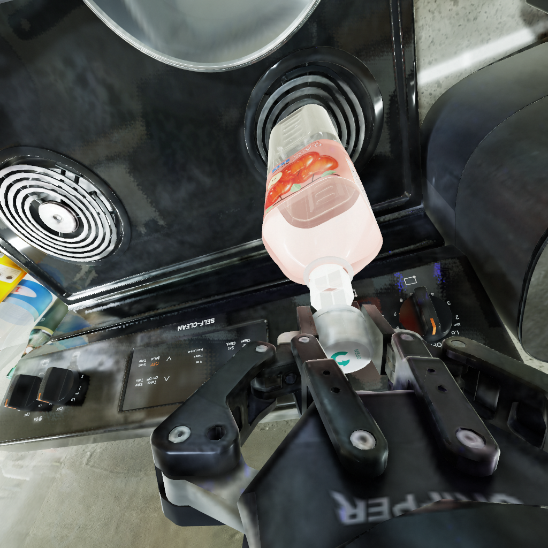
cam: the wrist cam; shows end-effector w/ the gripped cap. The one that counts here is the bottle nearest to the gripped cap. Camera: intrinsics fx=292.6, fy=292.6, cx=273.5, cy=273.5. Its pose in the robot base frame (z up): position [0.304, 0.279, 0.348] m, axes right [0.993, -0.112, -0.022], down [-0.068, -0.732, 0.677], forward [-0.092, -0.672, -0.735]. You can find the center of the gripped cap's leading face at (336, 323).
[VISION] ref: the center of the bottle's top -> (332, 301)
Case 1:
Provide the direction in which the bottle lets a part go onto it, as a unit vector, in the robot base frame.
[0.00, 0.00, -1.00]
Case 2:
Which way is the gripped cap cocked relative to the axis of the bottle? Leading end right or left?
Left
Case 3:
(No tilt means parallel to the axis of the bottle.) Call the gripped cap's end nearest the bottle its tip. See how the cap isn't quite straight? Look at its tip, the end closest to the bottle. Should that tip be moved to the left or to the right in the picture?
Right
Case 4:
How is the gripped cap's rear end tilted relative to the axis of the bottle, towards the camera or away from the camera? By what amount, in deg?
4 deg towards
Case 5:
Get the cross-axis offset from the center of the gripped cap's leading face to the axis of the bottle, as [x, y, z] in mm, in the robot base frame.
[-0.3, -0.3, 0.0]
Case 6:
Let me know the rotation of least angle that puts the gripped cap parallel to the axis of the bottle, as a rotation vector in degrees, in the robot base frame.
[4, -2, 0]
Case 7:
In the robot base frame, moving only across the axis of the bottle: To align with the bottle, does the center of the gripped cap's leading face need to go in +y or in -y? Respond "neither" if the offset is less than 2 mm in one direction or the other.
neither
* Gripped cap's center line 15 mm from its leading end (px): (341, 344)
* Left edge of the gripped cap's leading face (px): (308, 327)
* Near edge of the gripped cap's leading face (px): (333, 303)
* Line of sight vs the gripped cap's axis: 49 deg
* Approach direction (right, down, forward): [0.02, -0.68, 0.74]
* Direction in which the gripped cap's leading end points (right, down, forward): [-0.01, -0.62, 0.78]
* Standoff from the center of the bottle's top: 17.0 mm
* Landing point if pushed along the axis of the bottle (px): (332, 300)
